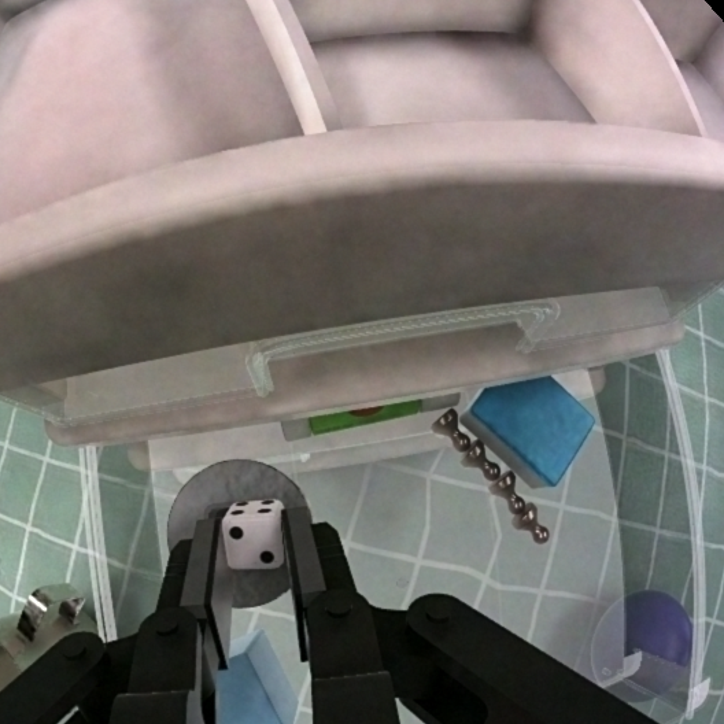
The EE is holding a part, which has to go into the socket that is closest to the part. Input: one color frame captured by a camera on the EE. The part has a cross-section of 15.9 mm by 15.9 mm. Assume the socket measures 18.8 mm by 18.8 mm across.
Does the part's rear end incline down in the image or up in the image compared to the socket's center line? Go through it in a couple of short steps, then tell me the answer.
Leading end at (259, 524)
10 mm back along its center line: (255, 536)
If it were straight, that would be at (254, 524)
The difference has a component of 12.3 px down in the image
At about 3.61 px/mm, that's 12.3 / 3.61 = 3.4 mm
Its rear end leans asin(3.4 / 10) = 20° that way, so its leading end points up in the image
So: down
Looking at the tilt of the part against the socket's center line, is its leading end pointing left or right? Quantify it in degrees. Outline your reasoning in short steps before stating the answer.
Leading end at (259, 524)
10 mm back along its center line: (255, 536)
If it were straight, that would be at (254, 524)
The difference has a component of 0.6 px right
At about 3.57 px/mm, that's 0.6 / 3.57 = 0.2 mm
Its rear end leans asin(0.2 / 10) = 1° that way, so its leading end points left
So: left, 1 deg
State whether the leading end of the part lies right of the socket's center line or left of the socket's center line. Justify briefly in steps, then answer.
Leading end at (259, 524), socket at (237, 534)
Gap along the axis ≈ 12.3 mm
Pushed straight in, it lands at (266, 523)
Its miss has a component of 28.6 px right
Scale that way ≈ 3.03 px/mm
Offset = 28.6 / 3.03 = 9.4 mm
So: right
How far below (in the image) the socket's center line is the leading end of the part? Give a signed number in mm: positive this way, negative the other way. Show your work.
Leading end at (259, 524), socket at (237, 534)
Gap along the axis ≈ 12.3 mm
Pushed straight in, it lands at (266, 523)
Its miss has a component of 10.7 px up in the image
Scale that way ≈ 3.07 px/mm
Offset = 10.7 / 3.07 = 3.5 mm
So: -3.5
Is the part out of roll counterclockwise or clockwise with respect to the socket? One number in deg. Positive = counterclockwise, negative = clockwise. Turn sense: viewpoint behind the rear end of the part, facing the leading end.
-2
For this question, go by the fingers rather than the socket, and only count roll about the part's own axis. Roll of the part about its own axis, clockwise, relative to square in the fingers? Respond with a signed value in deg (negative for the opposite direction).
+1
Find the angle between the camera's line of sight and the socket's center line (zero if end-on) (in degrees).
12 deg
